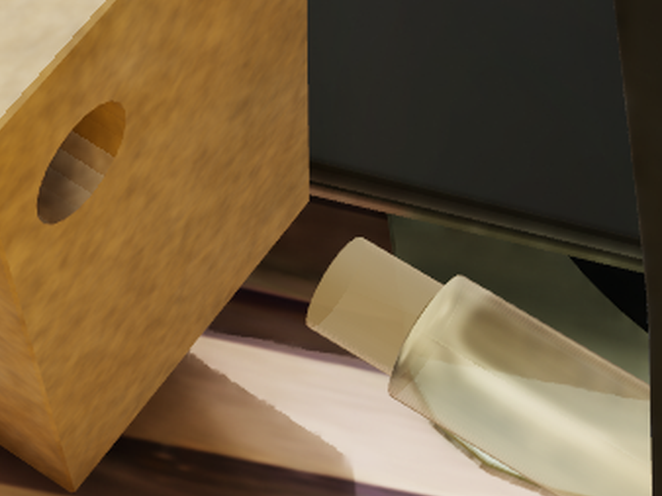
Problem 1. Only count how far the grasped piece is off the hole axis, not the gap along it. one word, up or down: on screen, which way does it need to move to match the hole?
down
